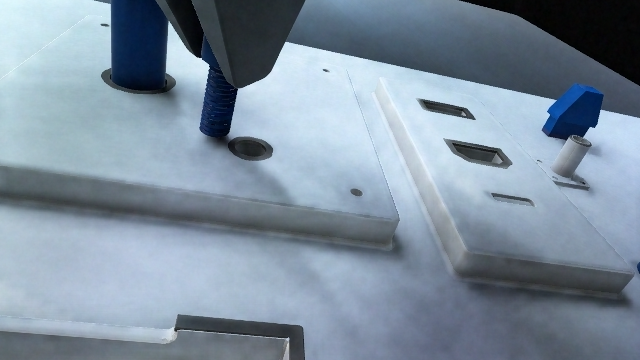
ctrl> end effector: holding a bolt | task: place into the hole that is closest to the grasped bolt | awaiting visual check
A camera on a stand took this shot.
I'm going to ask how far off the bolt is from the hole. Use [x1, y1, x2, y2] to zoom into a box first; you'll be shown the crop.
[120, 20, 310, 210]
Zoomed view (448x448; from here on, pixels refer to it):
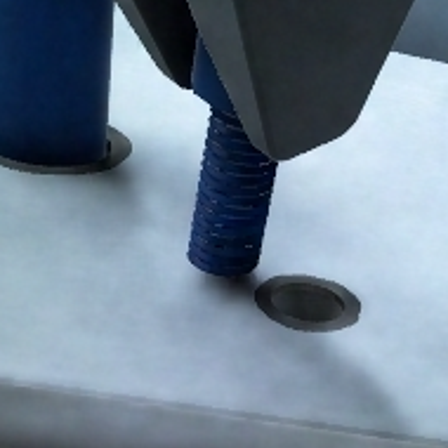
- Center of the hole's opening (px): (308, 302)
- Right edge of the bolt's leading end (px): (258, 265)
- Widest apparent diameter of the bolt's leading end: 72 px
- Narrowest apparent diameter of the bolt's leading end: 37 px
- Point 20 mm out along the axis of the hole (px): (336, 144)
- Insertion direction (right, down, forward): [-0.23, 0.81, 0.53]
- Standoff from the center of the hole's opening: 2 mm
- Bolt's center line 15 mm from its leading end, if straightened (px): (237, 138)
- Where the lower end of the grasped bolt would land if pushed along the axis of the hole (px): (221, 274)
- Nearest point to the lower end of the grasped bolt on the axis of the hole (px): (311, 286)
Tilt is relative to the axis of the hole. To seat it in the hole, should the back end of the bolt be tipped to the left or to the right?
left
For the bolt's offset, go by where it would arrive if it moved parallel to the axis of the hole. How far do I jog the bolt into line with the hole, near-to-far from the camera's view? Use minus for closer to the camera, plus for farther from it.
-3 mm
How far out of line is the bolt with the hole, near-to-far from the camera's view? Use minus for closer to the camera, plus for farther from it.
+3 mm
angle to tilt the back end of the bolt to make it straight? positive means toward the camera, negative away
-3°
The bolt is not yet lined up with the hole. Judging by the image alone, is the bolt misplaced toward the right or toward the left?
Toward the left
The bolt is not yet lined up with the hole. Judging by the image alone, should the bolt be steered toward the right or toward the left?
Toward the right
